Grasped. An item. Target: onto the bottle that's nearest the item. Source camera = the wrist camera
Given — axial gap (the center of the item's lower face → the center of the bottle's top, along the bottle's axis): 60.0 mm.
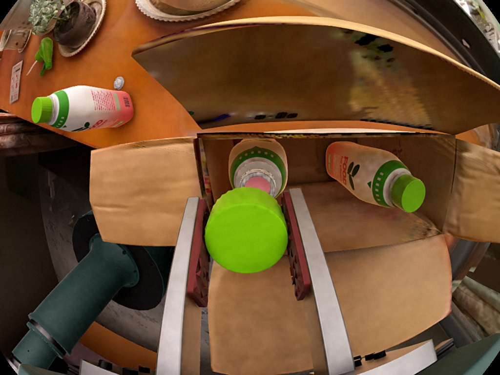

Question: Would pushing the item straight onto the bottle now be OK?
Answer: No. Swing the item's tail end 3° to the left, pivoting on its leading end. Move the item 4.0 mm to the right and 4.1 mm further from the camera. Then slide it straight on.
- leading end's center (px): (246, 222)
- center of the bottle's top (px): (257, 189)
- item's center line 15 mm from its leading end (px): (246, 240)
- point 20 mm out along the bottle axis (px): (256, 199)
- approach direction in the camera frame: [0.05, -0.30, 0.95]
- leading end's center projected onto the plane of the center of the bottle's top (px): (252, 183)
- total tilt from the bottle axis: 3°
